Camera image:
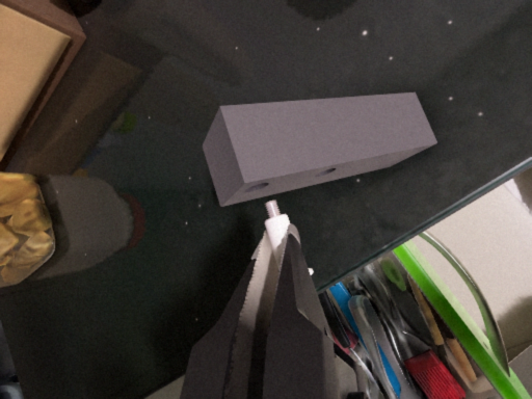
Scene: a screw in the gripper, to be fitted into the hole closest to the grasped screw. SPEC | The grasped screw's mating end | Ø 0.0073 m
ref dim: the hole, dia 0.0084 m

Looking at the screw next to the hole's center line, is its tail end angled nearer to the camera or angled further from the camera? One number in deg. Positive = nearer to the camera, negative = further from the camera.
-1
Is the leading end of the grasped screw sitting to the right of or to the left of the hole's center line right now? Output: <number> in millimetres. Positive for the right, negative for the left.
2.6
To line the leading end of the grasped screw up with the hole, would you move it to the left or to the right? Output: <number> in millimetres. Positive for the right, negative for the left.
-2.6
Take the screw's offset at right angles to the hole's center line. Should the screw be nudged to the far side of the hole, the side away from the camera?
Yes
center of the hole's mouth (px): (256, 187)
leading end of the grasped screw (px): (270, 201)
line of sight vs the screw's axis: 82°
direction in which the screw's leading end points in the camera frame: [-0.31, -0.94, 0.14]
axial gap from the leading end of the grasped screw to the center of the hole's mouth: 6.8 mm
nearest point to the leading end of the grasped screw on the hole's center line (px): (263, 207)
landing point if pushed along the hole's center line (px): (262, 179)
